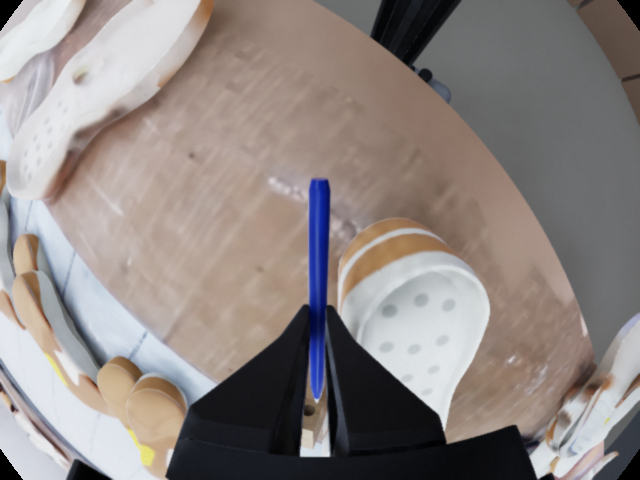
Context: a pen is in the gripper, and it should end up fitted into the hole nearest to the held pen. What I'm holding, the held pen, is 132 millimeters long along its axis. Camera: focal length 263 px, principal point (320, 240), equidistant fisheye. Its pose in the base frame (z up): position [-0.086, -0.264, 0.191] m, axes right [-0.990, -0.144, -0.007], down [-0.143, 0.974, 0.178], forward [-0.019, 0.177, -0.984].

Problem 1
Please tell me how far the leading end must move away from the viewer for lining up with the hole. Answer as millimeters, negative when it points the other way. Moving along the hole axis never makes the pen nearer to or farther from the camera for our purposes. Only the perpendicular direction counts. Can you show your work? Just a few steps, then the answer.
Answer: Leading end at (316, 402), hole at (308, 410)
Gap along the axis ≈ 23.1 mm
Pushed straight in, it lands at (316, 418)
Its miss has a component of 8.2 px toward the viewer
Scale that way ≈ 1.19 px/mm
Offset = 8.2 / 1.19 = 6.9 mm
So: 6.9

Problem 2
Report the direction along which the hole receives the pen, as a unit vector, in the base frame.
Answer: [-0.12, 0.96, -0.24]

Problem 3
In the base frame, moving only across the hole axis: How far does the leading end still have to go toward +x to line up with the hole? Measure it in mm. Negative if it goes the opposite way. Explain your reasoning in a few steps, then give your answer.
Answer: Move to the right ≈ -5.7 mm, along [-0.99, -0.13, -0.03]
Move away from the viewer ≈ 6.9 mm, along [0.06, -0.23, -0.97]
x: -5.7 × -0.99 + 6.9 × 0.06 = 6.1 mm
So: 6.1

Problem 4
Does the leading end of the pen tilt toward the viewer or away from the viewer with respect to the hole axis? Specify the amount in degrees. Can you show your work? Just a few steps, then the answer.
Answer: Leading end at (316, 402)
50 mm back along its center line: (317, 350)
If it were straight, that would be at (318, 351)
The difference has a component of 1.4 px away from the viewer
At about 1.48 px/mm, that's 1.4 / 1.48 = 0.9 mm
Its back end leans asin(0.9 / 50) = 1° that way, so its leading end points toward the viewer
So: toward, 1°

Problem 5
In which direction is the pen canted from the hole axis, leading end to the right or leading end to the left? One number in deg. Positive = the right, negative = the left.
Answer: 0

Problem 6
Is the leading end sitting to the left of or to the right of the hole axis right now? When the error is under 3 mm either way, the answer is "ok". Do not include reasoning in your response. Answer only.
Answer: right

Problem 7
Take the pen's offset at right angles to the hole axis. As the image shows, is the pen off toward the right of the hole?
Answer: Yes

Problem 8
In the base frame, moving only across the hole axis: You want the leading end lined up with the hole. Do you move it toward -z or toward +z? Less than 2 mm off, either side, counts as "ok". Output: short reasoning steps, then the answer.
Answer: Move to the right ≈ -5.7 mm, along [-0.99, -0.13, -0.03]
Move away from the viewer ≈ 6.9 mm, along [0.06, -0.23, -0.97]
z: -5.7 × -0.03 + 6.9 × -0.97 = -6.5 mm
So: -z

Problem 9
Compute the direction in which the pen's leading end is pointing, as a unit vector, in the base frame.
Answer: [-0.13, 0.97, -0.22]

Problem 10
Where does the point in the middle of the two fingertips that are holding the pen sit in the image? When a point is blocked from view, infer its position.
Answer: (317, 315)

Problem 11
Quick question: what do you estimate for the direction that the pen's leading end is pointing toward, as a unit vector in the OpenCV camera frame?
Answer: [-0.01, 0.92, 0.39]
